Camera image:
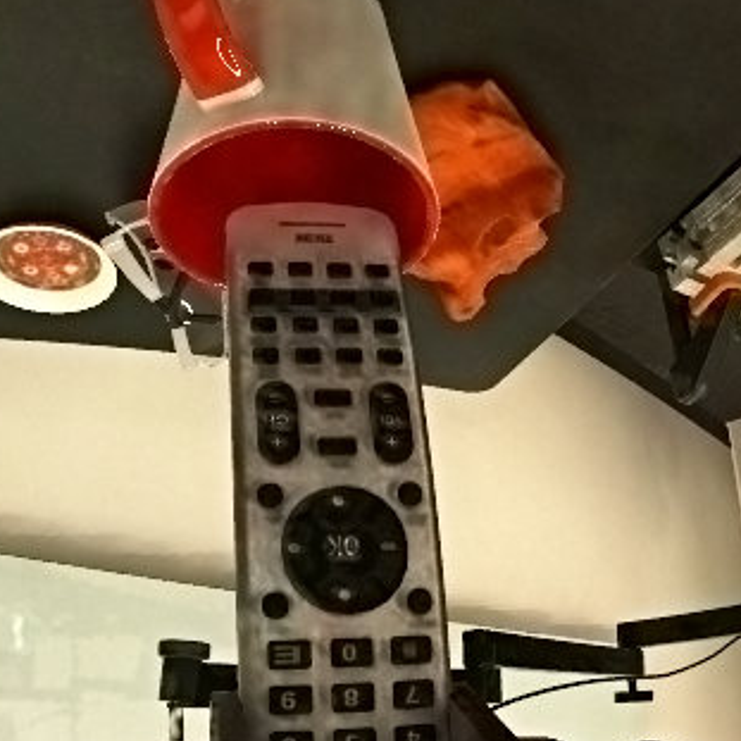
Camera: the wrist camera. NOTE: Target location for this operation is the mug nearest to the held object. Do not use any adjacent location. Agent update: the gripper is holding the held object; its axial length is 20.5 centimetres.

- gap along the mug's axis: 6 mm

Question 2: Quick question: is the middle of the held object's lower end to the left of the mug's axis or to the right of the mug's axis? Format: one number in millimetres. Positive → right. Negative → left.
4
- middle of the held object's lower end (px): (305, 214)

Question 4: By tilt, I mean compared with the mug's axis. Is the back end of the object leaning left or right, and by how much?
Right, 4°

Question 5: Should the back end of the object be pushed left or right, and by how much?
Left, 4°
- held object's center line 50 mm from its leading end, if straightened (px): (306, 363)

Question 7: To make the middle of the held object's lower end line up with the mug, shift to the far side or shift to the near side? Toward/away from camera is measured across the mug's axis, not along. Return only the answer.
far side

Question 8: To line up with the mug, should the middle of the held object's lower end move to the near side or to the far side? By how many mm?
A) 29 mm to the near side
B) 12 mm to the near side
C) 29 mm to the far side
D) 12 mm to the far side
D
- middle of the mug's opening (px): (293, 226)

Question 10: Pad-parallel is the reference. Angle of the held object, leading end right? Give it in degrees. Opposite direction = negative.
0
